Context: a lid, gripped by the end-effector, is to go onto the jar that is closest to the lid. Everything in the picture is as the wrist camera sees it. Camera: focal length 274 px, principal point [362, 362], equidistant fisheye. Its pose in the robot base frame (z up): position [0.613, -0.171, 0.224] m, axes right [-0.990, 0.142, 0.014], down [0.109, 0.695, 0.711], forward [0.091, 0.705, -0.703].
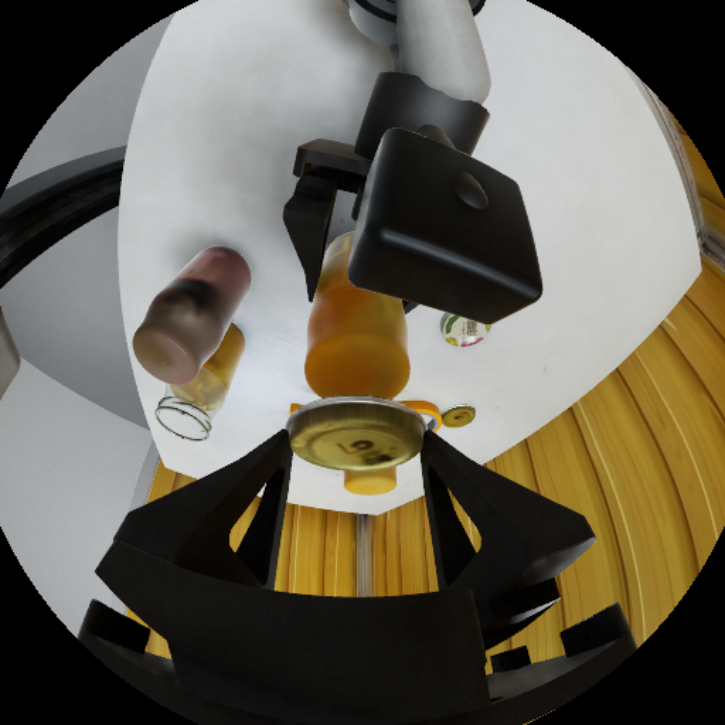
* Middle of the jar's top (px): [357, 381]
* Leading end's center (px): [356, 431]
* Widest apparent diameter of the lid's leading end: 138 px
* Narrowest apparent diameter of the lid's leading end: 63 px
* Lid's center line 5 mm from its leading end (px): [356, 442]
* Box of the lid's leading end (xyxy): [287, 393, 425, 456]
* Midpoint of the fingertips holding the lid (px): [356, 442]
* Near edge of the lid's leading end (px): [356, 392]
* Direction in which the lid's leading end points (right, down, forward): [0.00, -0.76, 0.65]
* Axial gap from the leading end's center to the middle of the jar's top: 26.3 mm
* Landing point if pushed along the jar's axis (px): [356, 384]
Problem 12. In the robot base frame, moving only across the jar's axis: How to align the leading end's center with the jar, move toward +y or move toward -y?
-y
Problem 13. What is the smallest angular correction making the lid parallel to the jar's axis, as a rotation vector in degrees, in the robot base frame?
[4, -1, 0]
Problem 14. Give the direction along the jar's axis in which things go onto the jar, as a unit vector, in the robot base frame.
[0.00, 0.00, -1.00]
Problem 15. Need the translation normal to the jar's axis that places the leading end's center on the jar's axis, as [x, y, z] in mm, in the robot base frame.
[-0.9, -2.1, 0.0]
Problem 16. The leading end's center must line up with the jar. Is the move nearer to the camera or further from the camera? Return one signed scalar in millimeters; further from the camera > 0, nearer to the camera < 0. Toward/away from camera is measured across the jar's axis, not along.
-2.2
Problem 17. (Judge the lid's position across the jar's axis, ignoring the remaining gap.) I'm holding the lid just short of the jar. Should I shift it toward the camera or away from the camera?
I should shift it toward the camera.
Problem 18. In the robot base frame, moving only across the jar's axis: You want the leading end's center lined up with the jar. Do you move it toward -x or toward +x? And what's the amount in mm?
-x, 0.9 mm
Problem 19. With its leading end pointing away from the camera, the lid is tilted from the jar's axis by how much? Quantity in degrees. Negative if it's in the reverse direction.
-4
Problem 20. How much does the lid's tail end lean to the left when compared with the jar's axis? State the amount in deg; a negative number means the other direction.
1
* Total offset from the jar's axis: 2.3 mm
